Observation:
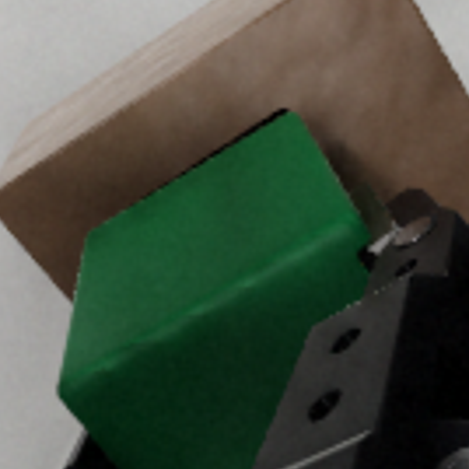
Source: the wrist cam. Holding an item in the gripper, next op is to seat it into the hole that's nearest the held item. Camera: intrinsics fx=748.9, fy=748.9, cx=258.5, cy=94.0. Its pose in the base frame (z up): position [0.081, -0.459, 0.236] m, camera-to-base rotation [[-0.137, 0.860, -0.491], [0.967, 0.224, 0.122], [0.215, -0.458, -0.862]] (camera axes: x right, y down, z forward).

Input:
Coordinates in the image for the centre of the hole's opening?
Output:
(250, 256)

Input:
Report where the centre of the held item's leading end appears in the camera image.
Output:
(249, 261)

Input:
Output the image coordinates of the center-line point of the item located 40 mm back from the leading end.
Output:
(279, 383)

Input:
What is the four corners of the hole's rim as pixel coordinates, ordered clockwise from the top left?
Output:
(87, 233), (286, 104), (402, 277), (219, 393)

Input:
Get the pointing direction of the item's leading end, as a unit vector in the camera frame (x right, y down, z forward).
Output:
[-0.13, -0.28, 0.95]

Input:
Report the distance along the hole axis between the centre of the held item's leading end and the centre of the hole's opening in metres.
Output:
0.007 m

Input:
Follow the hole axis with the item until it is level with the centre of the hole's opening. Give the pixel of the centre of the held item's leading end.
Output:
(246, 244)

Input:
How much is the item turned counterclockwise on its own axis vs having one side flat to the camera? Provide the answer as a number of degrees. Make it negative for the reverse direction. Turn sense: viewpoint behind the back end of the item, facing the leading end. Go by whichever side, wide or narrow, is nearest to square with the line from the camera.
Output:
+18

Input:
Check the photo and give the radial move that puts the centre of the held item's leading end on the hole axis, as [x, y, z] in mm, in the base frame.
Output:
[1.9, 1.7, -1.9]

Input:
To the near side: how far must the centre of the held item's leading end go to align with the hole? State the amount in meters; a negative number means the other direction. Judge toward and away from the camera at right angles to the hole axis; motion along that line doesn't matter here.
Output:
-0.003

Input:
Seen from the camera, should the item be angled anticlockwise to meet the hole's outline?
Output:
Yes

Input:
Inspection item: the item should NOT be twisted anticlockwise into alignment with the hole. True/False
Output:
False

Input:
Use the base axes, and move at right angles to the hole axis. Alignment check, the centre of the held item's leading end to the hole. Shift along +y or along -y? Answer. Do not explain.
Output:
+y

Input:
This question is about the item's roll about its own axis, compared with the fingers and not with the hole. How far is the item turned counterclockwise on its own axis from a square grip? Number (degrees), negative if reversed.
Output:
-7

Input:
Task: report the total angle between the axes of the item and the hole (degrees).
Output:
1 degree
